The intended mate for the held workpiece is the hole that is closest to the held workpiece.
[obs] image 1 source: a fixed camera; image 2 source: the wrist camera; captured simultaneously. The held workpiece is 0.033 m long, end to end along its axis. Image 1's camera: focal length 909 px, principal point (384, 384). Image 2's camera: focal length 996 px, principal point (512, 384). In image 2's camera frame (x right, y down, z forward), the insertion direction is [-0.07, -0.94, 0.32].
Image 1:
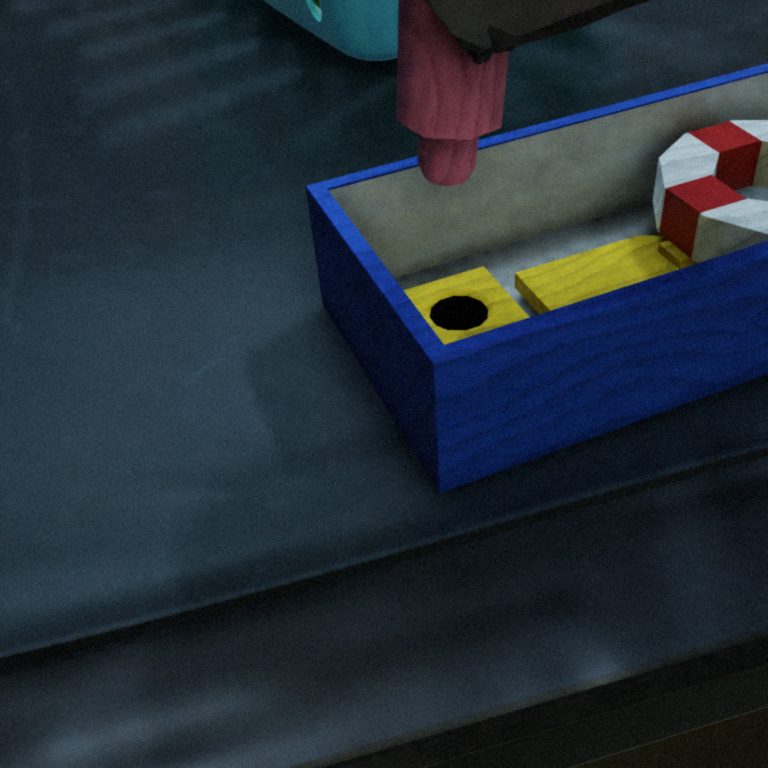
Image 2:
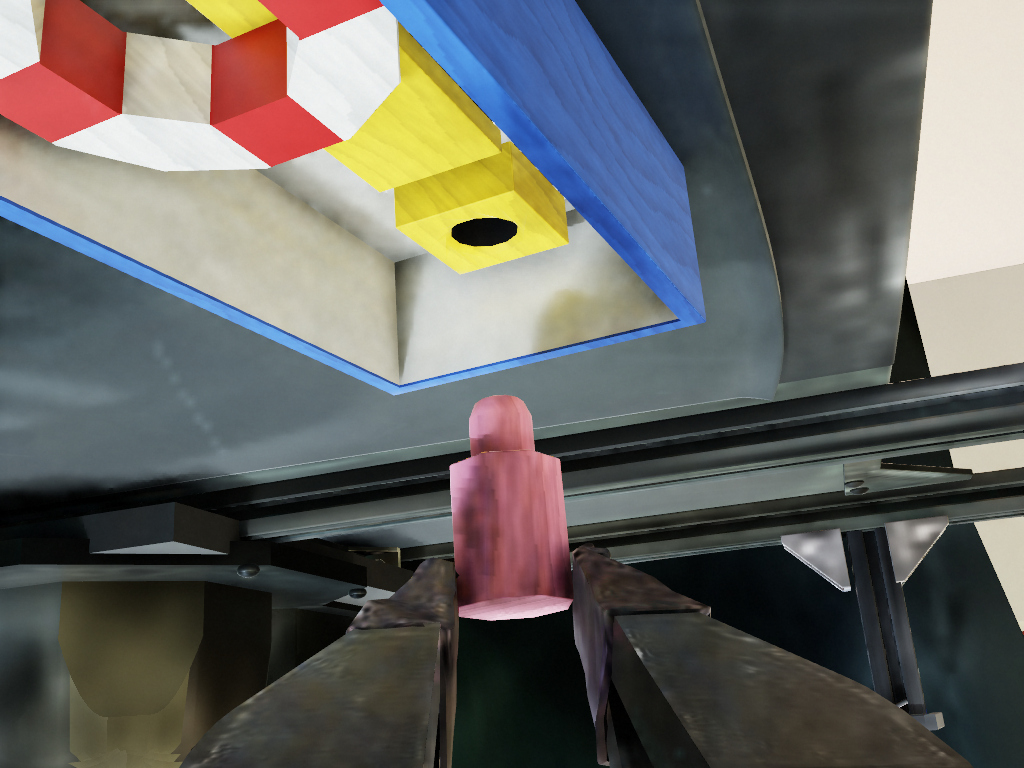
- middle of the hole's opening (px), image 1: (458, 309)
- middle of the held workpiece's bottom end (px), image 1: (446, 175)
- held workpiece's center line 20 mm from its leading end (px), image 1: (453, 62)
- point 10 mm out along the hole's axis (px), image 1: (458, 266)
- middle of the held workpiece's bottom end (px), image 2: (498, 403)
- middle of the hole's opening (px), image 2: (484, 236)
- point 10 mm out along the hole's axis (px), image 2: (488, 290)
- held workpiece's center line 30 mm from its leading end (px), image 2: (513, 588)
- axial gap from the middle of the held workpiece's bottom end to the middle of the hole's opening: 29.2 mm
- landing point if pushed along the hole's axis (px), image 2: (486, 241)
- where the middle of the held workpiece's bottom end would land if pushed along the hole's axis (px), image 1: (450, 310)
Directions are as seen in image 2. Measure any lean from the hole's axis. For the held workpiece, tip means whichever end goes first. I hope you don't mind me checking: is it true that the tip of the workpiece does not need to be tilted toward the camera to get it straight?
No
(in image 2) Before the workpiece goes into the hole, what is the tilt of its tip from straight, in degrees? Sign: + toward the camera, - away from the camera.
-5°
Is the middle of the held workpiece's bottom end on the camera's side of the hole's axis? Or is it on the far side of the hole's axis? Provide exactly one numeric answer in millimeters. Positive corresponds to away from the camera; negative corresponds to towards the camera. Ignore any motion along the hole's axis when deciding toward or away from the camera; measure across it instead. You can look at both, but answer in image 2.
1.7
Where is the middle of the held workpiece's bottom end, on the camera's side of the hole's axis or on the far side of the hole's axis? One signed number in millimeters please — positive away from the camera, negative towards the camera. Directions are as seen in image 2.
1.7
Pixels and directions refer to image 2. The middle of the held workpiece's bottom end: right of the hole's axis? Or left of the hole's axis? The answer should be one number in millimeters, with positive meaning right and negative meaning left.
0.3
